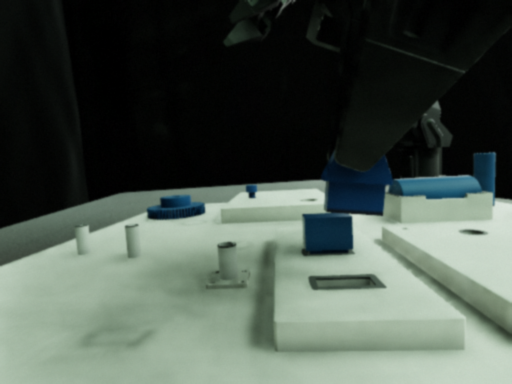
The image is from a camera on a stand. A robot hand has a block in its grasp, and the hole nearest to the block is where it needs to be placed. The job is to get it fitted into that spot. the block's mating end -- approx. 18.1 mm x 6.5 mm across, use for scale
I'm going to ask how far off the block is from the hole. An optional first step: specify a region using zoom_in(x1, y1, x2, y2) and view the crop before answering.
zoom_in(290, 140, 460, 310)
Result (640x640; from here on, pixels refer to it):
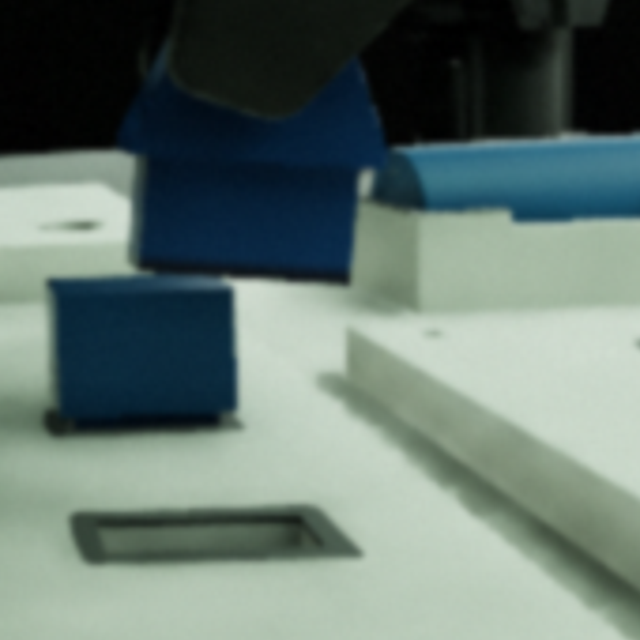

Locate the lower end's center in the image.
(234, 273)

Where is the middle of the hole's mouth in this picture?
(205, 533)

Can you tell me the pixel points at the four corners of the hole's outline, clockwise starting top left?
(93, 520), (300, 514), (327, 547), (104, 552)

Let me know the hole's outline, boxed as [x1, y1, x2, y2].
[93, 514, 327, 552]

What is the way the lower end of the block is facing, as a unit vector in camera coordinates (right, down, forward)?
[-0.05, 0.99, 0.09]

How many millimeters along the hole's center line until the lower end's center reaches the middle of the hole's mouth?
24 mm

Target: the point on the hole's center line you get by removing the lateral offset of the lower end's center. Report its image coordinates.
(197, 276)

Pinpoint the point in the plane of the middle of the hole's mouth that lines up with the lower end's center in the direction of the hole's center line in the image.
(241, 529)

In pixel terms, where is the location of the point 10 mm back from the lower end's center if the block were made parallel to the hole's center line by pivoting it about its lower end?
(231, 162)

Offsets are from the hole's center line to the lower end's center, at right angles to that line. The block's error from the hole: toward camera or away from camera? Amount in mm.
Away from camera, 1 mm.

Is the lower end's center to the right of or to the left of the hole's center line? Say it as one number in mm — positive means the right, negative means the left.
+3

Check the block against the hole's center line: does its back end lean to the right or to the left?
right

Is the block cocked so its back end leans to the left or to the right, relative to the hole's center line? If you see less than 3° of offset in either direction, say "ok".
right

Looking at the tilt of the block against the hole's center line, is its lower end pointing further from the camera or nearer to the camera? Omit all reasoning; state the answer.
nearer

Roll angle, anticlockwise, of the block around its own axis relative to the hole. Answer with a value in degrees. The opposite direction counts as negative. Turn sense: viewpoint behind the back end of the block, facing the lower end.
-1

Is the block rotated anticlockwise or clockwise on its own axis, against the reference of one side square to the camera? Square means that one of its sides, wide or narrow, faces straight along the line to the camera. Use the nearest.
anticlockwise
